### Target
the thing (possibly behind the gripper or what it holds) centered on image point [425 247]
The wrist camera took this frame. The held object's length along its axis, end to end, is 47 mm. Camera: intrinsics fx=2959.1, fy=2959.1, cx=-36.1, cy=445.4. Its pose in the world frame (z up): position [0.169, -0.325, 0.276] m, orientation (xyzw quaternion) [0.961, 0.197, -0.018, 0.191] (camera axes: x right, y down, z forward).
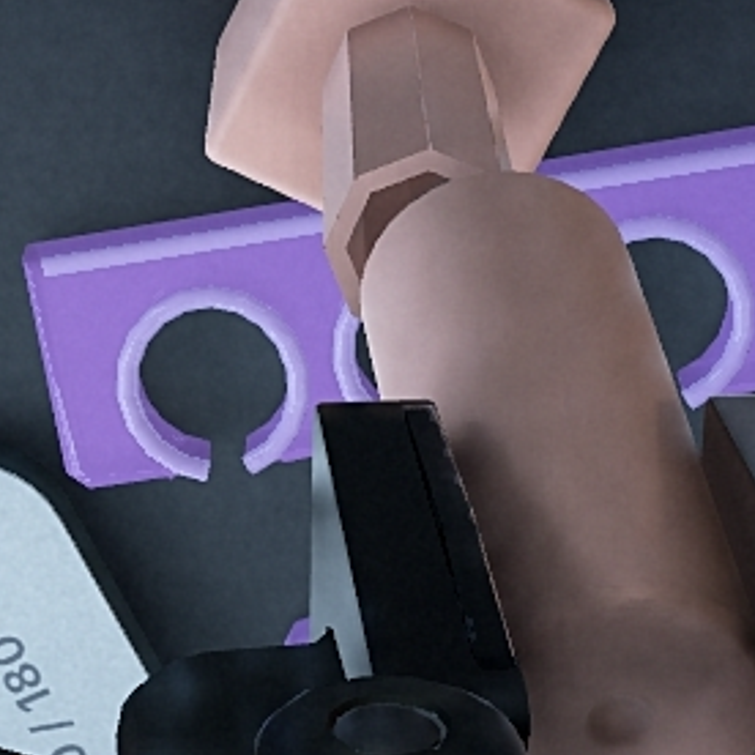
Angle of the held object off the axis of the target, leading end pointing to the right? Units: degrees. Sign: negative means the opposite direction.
-3

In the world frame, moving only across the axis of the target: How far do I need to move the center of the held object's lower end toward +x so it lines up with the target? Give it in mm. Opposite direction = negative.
-4.9

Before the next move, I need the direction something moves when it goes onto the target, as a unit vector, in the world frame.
[0.00, 0.00, -1.00]

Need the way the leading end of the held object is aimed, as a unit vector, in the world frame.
[-0.16, 0.14, -0.98]

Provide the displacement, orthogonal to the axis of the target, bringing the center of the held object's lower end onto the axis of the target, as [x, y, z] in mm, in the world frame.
[-4.9, -0.1, 0.0]

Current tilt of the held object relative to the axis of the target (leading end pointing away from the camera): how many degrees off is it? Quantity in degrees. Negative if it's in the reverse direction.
-12

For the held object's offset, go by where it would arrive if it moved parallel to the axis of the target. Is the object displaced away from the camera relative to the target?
Yes

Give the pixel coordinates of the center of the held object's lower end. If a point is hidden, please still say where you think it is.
x=495, y=291

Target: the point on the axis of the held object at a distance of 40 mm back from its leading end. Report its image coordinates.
x=597, y=644

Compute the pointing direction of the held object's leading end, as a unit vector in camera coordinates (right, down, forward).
[0.01, -0.53, 0.85]

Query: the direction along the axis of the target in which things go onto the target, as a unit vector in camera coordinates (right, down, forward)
[0.11, -0.36, 0.93]

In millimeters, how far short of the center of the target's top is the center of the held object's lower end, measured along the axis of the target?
3.7 mm

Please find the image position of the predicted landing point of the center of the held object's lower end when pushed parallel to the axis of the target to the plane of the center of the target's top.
x=492, y=274

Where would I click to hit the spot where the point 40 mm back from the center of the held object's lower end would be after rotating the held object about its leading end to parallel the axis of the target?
x=537, y=521
